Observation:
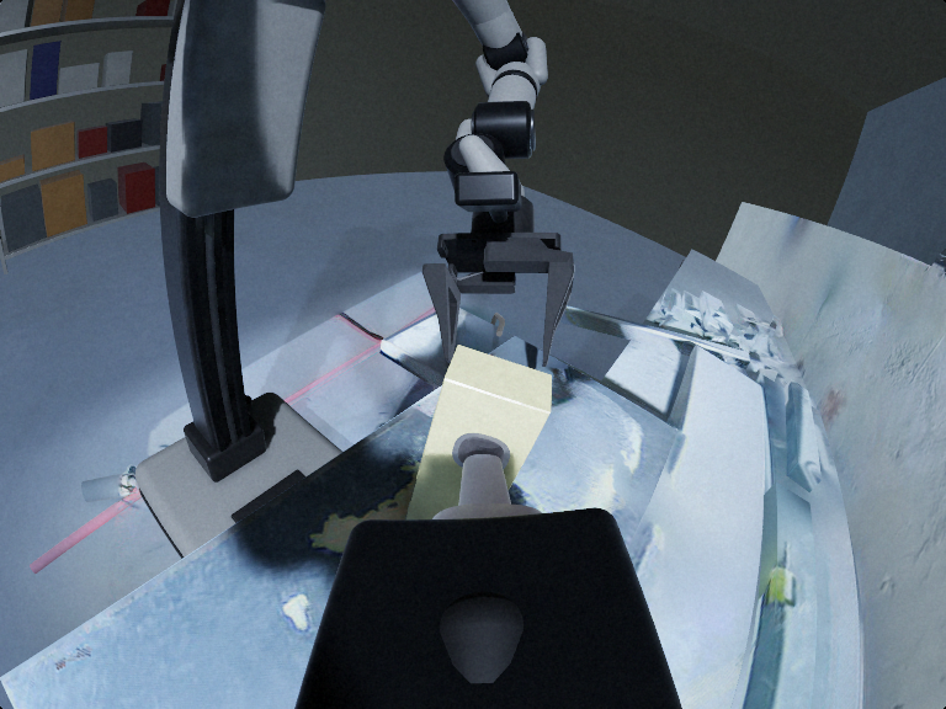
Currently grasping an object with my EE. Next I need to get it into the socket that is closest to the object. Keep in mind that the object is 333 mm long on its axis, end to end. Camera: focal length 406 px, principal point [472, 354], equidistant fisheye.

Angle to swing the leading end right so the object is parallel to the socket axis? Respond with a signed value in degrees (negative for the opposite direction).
14
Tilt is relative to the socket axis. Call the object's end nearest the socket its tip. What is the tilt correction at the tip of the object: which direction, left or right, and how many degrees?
Right, 14°
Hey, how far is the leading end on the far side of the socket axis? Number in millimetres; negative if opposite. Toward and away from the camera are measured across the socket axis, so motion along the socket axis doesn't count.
-3
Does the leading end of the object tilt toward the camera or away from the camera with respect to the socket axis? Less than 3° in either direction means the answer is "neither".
toward
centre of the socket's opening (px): [480, 454]
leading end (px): [481, 463]
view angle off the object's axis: 61°
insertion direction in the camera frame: [0.17, -0.52, 0.84]
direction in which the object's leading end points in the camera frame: [-0.04, -0.71, 0.71]
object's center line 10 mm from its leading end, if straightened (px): [478, 480]
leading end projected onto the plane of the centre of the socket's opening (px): [484, 451]
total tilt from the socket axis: 18°
